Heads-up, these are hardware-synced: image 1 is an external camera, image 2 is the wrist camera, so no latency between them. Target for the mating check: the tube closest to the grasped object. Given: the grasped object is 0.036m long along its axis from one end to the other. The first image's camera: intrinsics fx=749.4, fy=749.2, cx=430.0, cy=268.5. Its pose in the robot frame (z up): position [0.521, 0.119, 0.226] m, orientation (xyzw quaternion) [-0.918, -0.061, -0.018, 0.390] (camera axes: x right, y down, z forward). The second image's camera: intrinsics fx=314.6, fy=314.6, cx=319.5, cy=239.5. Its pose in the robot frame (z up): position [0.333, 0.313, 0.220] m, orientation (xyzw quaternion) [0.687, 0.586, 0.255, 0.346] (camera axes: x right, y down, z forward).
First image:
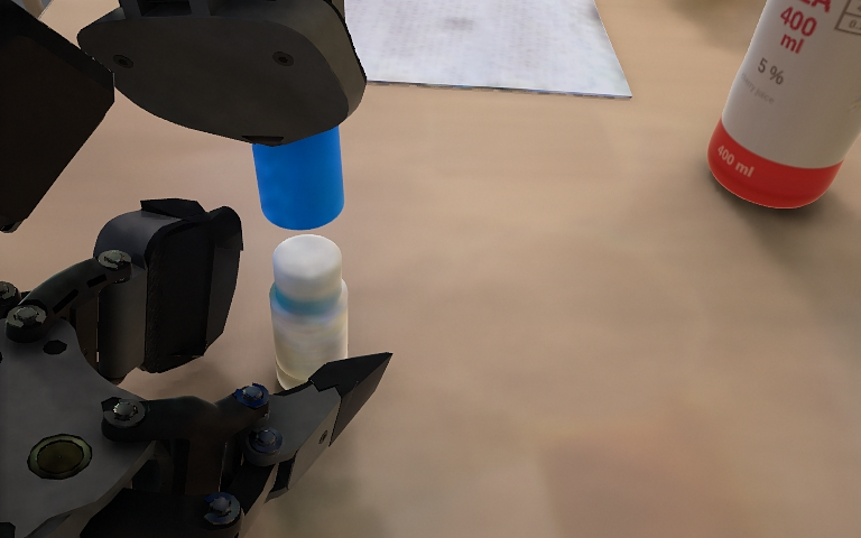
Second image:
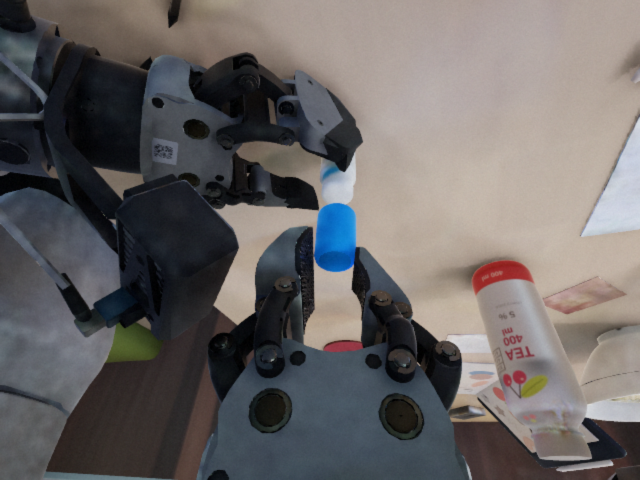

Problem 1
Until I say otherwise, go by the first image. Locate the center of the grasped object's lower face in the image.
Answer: (303, 203)
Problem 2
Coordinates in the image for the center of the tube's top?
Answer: (307, 255)
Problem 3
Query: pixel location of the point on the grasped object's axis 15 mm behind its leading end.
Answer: (298, 162)
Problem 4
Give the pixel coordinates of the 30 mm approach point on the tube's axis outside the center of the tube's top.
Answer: (303, 180)
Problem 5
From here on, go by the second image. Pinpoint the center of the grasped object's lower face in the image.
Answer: (336, 217)
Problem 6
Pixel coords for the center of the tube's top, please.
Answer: (337, 195)
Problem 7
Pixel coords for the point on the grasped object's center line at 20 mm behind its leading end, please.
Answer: (335, 240)
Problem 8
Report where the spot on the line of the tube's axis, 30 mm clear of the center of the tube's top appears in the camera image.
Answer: (336, 228)
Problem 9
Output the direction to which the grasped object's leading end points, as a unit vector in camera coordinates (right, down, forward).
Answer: [0.06, -0.74, 0.67]
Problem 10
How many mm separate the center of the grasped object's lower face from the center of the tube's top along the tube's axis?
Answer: 20.9 mm
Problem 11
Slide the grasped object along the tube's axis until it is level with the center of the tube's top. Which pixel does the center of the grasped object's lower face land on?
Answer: (337, 195)
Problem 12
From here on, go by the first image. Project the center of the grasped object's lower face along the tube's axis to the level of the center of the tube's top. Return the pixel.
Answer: (305, 254)
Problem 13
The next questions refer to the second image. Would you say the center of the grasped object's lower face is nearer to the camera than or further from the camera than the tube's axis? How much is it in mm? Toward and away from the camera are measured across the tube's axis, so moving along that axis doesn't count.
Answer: 0.6 mm nearer
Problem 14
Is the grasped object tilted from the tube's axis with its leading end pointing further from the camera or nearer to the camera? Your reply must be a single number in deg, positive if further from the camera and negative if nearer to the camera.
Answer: +3
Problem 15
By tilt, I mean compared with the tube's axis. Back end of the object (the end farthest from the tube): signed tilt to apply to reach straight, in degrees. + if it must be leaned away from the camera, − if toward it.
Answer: 3°
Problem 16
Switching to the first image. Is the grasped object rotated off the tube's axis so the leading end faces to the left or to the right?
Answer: right
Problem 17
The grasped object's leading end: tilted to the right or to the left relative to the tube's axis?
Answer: right
